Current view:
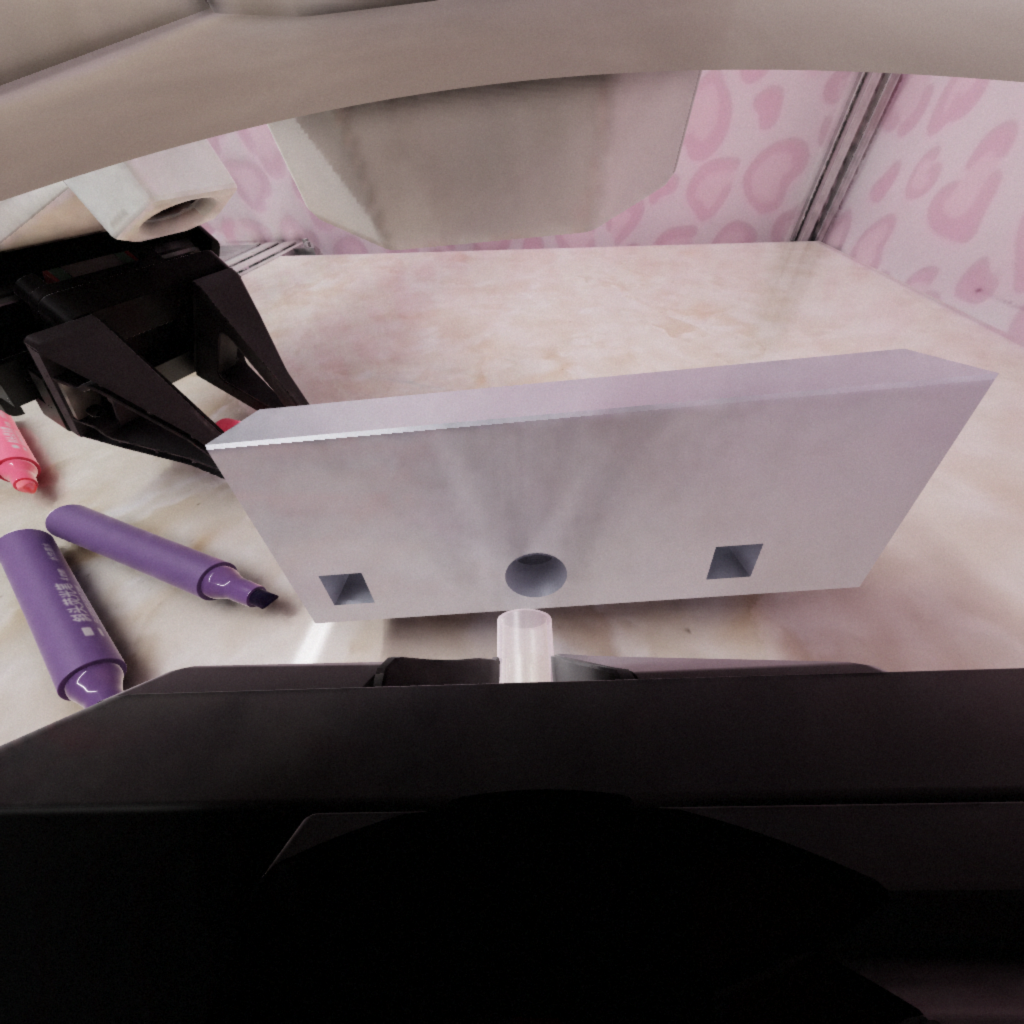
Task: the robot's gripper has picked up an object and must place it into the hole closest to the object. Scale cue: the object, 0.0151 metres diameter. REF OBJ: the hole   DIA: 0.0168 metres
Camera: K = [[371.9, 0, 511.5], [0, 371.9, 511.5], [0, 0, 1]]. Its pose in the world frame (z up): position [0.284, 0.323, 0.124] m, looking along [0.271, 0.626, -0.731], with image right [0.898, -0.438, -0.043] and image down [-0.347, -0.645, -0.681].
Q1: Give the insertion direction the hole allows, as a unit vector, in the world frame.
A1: [0.41, 0.89, -0.20]
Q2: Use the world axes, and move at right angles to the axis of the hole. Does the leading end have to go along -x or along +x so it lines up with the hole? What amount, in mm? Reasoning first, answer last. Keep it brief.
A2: Move right ≈ 4.0 mm, along [0.91, -0.42, 0.03]
Move to the far side ≈ -11.6 mm, along [-0.06, -0.19, -0.98]
x: 4.0 × 0.91 + -11.6 × -0.06 = 4.3 mm
Answer: +x, 4.3 mm
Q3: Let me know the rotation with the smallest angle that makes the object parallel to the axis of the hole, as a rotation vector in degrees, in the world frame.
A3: [-14, 7, 1]
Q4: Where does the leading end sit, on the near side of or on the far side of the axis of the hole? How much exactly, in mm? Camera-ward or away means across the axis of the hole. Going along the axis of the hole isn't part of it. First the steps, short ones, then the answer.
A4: Leading end at (524, 619), hole at (536, 576)
Gap along the axis ≈ 5.1 mm
Pushed straight in, it lands at (523, 605)
Its miss has a component of 28.4 px to the far side
Scale that way ≈ 2.45 px/mm
Offset = 28.4 / 2.45 = 11.6 mm
Answer: far side, 11.6 mm
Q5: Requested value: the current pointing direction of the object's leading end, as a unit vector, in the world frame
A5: [0.43, 0.90, 0.08]
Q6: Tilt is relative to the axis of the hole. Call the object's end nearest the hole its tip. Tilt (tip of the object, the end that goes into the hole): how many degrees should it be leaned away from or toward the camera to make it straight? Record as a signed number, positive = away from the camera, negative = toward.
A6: 16°
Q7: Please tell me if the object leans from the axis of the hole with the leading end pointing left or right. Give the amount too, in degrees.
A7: right, 1°
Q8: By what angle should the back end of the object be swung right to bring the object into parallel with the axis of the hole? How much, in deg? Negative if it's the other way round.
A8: 1
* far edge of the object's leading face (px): (525, 629)
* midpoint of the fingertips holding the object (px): (526, 687)
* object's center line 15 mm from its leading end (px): (526, 676)
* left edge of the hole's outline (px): (505, 578)
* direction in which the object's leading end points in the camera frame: [-0.01, -0.78, 0.62]
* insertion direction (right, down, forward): [-0.01, -0.58, 0.81]
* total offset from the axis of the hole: 12.3 mm
